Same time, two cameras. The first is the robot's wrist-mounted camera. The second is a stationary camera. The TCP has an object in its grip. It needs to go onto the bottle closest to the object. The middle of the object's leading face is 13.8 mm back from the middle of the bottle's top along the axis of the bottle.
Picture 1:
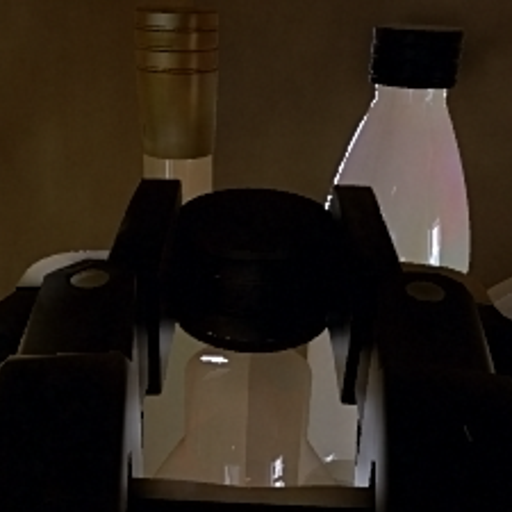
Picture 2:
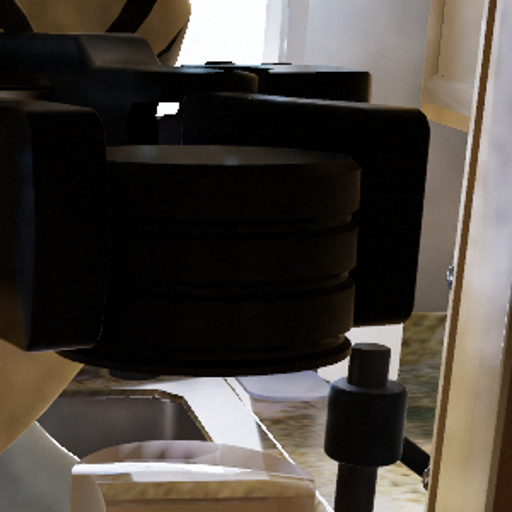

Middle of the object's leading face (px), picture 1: (251, 308)
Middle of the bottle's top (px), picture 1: (248, 371)
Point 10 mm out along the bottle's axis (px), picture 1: (250, 326)
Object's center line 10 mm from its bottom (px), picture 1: (253, 261)
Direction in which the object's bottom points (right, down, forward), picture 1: [-0.03, 0.88, 0.47]
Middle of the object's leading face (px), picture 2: (199, 348)
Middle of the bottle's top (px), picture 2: (193, 478)
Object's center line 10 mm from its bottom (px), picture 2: (202, 246)
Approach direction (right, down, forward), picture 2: [-0.04, 0.94, 0.33]
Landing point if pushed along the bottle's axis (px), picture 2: (191, 478)
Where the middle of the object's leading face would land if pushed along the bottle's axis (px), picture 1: (249, 371)
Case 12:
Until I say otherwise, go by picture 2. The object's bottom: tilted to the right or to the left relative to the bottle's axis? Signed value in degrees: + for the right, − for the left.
2
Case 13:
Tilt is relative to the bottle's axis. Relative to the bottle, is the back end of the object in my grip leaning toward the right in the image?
No
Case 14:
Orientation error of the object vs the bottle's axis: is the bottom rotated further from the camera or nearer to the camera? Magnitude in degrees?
4° nearer
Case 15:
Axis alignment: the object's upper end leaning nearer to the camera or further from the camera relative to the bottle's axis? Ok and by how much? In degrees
4° further
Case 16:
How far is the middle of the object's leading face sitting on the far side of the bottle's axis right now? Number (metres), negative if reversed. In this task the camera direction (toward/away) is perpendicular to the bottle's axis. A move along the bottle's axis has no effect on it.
0.000
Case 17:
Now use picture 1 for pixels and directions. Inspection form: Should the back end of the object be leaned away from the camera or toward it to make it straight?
The back end should be leaned 4° away from the camera.
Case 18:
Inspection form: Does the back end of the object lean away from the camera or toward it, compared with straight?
The back end leans 4° toward the camera.
